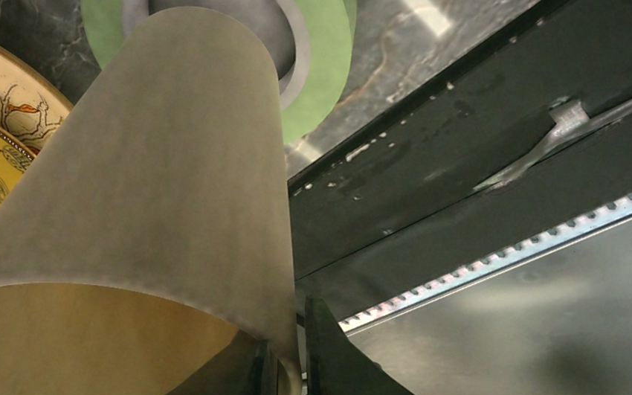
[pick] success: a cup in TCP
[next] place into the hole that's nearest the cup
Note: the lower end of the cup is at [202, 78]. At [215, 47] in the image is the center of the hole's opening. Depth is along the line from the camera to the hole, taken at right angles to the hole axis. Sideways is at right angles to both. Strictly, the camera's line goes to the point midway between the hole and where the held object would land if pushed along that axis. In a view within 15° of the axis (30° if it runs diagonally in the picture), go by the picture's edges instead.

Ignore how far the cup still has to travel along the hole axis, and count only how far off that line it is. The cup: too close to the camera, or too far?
Too far

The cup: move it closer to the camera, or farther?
Closer

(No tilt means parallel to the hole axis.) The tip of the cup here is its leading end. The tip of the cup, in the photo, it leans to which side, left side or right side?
left

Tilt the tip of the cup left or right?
Right

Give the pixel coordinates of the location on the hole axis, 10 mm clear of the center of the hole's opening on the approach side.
[209, 61]

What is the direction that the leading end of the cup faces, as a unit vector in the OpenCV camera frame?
[0.03, -0.76, 0.65]

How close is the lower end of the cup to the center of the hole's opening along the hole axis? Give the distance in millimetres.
10.7 mm

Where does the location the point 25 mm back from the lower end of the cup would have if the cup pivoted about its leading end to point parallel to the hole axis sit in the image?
[184, 116]
